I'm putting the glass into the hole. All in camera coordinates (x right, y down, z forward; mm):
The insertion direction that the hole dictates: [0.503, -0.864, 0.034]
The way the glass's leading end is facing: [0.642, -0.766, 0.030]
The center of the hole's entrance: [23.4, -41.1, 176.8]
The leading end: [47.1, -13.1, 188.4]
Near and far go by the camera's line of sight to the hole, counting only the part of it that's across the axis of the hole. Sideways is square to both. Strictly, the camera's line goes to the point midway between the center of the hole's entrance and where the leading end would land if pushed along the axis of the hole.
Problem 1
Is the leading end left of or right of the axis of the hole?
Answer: right

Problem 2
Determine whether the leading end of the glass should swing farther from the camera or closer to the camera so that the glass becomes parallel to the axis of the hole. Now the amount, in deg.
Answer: 1° closer

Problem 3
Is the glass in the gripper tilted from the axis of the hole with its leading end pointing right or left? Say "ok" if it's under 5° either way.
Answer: right

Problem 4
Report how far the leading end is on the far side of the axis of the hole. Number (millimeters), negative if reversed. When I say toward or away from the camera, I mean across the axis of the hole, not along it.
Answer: +15
